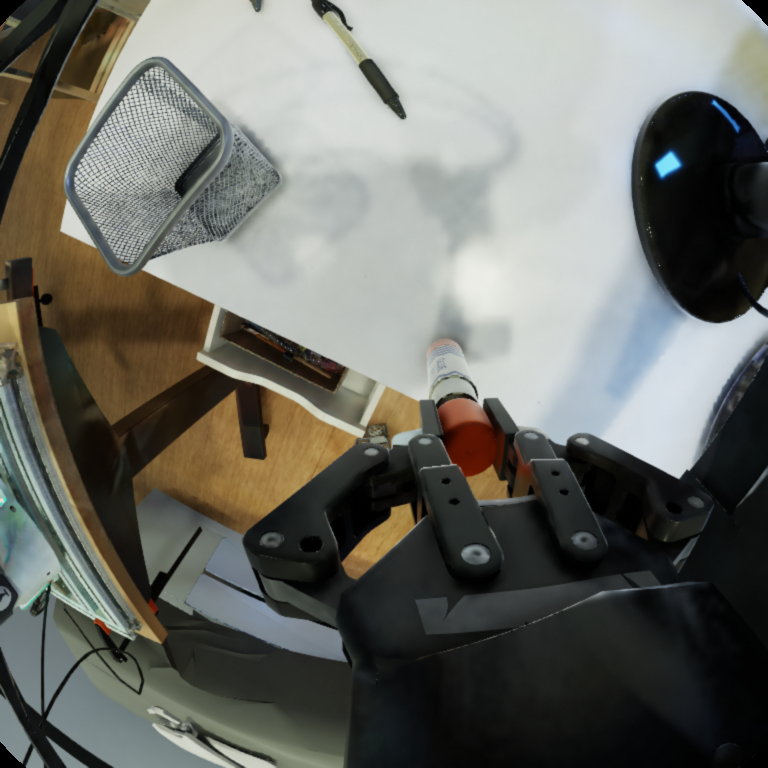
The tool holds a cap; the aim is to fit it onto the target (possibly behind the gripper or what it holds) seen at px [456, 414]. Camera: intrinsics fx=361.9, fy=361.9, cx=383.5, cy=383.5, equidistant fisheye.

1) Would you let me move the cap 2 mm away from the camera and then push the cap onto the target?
No. That move goes the wrong way. Tilt the cap's tail end 4° left, pivoting on its leading end. Move the cap 2 mm toward the camera. Then slide it straight on.

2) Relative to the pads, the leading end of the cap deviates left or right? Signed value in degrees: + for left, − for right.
1

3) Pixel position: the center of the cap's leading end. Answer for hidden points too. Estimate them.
(459, 424)

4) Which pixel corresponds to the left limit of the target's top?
(433, 419)

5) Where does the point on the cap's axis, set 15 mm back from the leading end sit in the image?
(464, 440)

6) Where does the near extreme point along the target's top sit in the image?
(452, 392)

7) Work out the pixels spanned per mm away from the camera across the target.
1.8

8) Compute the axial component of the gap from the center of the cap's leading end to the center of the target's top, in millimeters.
8 mm

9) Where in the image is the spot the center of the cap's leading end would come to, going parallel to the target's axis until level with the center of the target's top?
(457, 417)

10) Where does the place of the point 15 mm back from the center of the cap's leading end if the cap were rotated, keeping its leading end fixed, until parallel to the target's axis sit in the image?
(462, 441)
